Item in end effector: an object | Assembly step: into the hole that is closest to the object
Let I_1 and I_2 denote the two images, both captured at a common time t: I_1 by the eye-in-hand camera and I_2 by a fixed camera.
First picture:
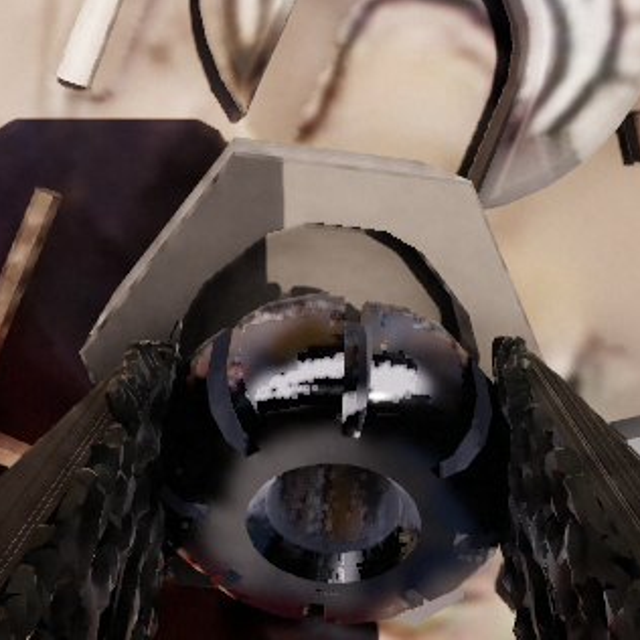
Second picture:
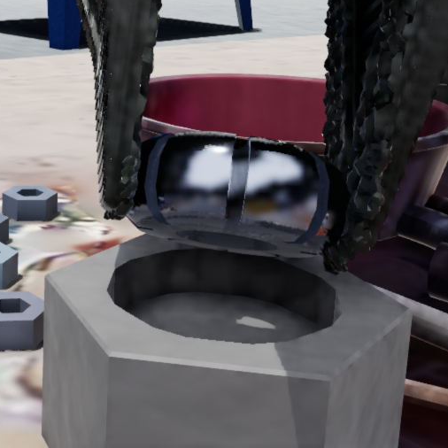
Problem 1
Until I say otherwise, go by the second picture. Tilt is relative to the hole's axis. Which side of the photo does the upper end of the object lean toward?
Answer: The right.
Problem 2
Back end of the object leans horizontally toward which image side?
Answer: Right
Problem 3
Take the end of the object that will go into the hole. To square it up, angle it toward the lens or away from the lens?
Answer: Away from the lens
